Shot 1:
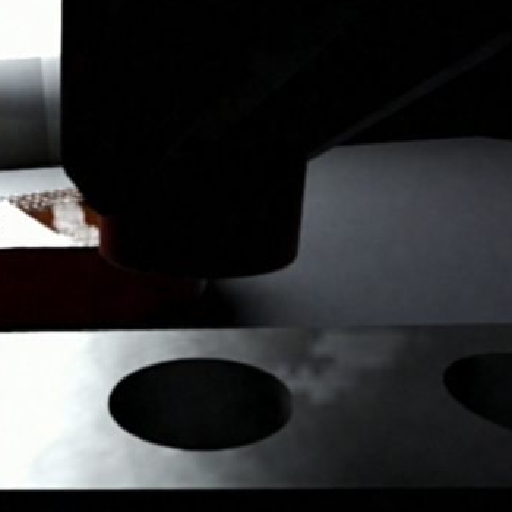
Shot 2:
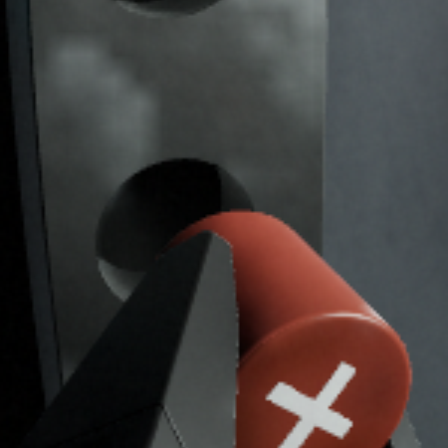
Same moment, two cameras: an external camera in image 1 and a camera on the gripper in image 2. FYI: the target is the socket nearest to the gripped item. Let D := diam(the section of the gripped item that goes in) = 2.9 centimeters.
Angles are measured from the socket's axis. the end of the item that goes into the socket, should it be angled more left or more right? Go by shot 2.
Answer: right
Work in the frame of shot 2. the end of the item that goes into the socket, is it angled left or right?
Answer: left
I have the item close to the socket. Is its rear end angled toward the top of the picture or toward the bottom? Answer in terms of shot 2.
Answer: Bottom
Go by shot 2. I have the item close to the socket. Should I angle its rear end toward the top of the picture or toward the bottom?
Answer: Top
